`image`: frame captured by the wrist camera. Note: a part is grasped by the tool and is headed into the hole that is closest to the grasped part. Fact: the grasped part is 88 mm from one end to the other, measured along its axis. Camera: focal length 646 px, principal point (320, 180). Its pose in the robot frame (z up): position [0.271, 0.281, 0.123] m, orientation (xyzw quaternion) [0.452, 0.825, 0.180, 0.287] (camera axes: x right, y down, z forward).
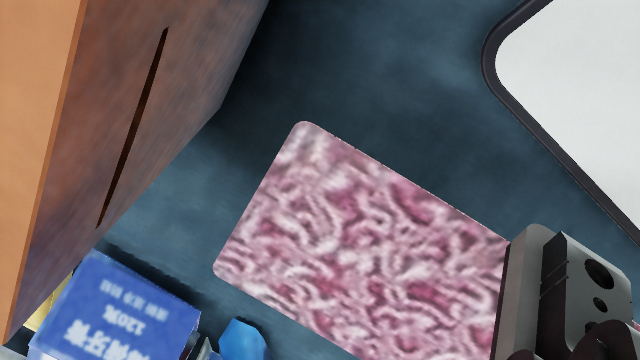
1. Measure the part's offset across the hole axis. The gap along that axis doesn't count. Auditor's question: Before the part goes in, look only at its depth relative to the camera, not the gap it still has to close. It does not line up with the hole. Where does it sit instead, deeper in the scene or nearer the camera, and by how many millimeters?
Deeper in the scene, 11.9 mm

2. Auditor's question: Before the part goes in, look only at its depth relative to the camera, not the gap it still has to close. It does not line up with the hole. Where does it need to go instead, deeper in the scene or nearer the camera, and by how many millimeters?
Nearer the camera, 11.9 mm

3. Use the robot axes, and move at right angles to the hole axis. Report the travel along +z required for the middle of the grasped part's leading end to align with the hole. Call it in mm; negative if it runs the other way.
9.8

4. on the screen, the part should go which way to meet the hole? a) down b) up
a

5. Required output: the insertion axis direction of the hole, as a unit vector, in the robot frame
[0.00, -1.00, 0.00]

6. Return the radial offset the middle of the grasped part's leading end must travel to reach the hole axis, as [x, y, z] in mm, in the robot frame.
[-7.0, 0.0, 9.8]

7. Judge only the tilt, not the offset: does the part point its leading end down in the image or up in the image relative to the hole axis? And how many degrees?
0 degrees

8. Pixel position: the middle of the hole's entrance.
(130, 138)

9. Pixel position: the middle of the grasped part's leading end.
(249, 202)

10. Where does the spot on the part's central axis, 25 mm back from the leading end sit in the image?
(342, 258)

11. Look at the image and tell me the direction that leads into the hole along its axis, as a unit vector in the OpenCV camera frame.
[-0.85, -0.53, -0.04]

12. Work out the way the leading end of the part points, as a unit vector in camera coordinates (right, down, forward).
[-0.85, -0.52, -0.05]

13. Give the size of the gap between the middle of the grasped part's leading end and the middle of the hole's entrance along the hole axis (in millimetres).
27.7

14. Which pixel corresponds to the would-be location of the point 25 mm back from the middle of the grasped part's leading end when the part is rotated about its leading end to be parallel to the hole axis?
(342, 258)

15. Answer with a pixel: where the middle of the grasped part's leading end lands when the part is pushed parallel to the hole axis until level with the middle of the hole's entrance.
(145, 138)
